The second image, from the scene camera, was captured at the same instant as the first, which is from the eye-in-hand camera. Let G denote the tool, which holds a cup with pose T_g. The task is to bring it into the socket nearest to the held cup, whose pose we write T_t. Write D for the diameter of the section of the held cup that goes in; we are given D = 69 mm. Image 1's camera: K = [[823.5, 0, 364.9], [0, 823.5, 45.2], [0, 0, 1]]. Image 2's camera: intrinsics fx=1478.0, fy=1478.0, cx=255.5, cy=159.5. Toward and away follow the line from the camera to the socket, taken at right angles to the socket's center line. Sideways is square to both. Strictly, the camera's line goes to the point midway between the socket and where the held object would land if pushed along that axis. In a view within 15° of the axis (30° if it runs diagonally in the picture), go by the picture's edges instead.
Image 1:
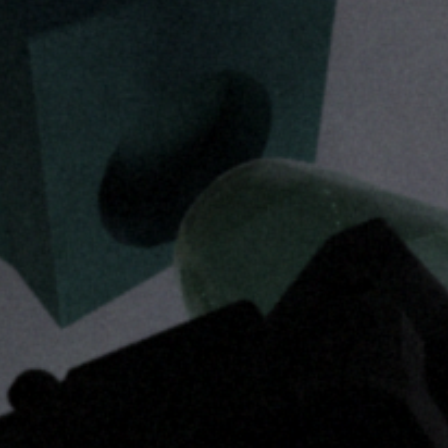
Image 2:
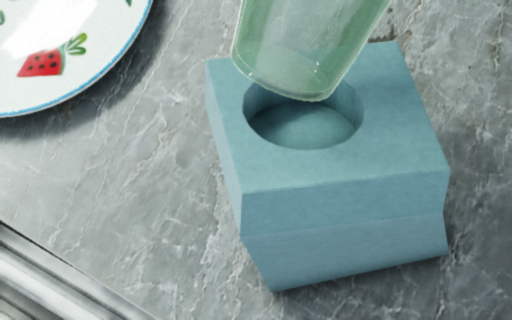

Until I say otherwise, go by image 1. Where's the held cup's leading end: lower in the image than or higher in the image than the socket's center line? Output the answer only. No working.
Lower

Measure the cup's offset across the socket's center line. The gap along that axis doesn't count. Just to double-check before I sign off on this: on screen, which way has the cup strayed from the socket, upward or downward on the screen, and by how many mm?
Downward, 4.7 mm

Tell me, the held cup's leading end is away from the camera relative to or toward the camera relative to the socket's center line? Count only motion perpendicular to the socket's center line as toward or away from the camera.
Away

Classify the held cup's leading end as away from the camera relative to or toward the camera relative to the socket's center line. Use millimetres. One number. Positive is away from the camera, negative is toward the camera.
16.1

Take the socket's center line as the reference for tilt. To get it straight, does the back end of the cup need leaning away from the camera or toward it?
Away from the camera

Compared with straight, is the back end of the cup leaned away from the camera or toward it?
Toward the camera
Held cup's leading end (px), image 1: [258, 242]
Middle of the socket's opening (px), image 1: [192, 161]
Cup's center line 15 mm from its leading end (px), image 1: [278, 260]
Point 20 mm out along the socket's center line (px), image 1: [228, 194]
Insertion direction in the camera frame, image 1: [-0.70, -0.47, 0.53]
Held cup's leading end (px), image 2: [280, 74]
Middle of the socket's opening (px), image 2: [303, 107]
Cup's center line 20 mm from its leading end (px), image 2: [293, 43]
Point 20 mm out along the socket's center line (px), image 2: [305, 81]
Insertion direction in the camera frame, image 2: [-0.04, 0.71, 0.70]
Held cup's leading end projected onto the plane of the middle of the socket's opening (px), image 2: [277, 116]
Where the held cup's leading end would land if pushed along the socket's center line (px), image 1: [202, 189]
